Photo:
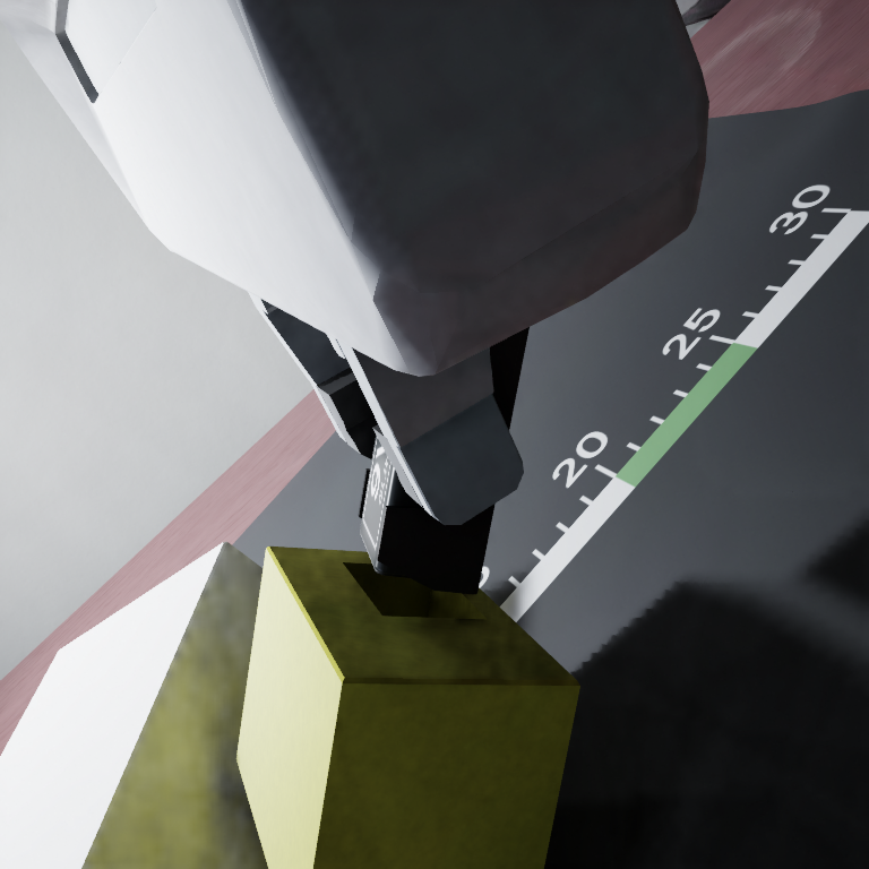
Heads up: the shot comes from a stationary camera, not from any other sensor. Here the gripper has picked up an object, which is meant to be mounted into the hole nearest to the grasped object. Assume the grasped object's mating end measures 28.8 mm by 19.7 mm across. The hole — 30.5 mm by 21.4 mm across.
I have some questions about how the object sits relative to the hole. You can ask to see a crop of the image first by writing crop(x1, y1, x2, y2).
crop(280, 470, 550, 740)
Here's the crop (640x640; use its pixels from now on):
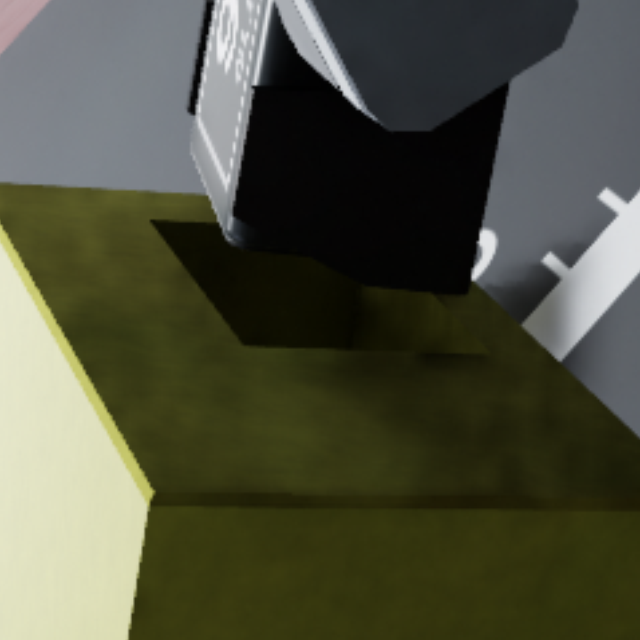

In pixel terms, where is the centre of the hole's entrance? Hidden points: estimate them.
(312, 283)

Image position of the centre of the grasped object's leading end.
(318, 224)

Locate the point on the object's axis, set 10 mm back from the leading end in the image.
(339, 109)

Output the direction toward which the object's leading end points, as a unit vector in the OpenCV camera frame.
[-0.18, 0.97, 0.18]

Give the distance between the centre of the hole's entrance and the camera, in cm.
20.8 cm

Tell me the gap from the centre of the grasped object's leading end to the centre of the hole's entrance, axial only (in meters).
0.0072 m

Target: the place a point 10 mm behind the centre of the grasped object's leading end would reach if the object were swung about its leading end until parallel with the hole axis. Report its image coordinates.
(337, 108)

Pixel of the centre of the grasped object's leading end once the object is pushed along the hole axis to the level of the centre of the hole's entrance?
(304, 307)

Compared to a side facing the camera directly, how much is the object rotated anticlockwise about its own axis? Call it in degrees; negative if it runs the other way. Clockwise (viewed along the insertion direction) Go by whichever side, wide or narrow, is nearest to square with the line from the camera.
+13

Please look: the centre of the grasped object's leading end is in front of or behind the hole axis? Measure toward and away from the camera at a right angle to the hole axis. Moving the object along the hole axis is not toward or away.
In front

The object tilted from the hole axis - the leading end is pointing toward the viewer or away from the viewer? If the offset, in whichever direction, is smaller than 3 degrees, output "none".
none

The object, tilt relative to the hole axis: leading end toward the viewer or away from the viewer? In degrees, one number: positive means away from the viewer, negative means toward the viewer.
+1

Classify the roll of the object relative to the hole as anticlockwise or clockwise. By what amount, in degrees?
Clockwise, 8 degrees

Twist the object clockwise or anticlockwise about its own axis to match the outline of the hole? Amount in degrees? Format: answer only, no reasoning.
Anticlockwise, 8 degrees
